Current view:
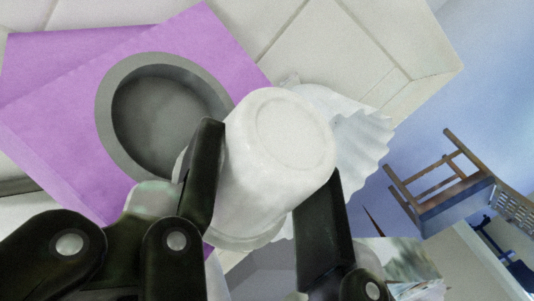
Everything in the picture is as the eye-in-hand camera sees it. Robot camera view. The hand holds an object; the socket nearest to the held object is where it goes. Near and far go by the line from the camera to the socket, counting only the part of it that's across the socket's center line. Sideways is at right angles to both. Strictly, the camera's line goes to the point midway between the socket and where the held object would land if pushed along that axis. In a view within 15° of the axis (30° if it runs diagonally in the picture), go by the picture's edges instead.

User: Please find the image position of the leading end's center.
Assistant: [233, 189]
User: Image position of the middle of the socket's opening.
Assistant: [177, 120]
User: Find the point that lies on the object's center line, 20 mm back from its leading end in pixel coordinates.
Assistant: [255, 167]
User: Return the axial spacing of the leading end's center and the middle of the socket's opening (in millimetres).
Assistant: 5.8
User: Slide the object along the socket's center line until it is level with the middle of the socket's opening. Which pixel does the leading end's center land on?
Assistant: [226, 192]
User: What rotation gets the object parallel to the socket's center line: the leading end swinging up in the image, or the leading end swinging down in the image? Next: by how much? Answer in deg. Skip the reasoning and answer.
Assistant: 11° up
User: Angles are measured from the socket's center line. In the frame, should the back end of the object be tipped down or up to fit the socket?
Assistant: down
